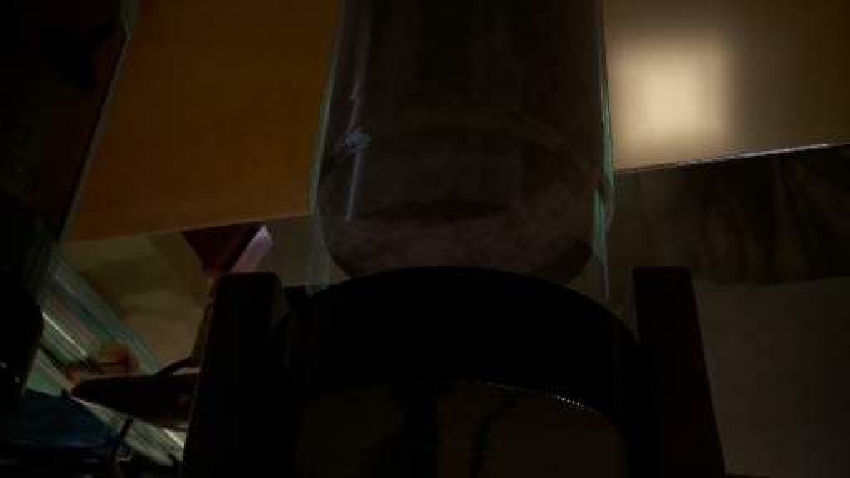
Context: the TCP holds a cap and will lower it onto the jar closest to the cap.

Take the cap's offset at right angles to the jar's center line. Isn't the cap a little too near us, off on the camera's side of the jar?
Yes
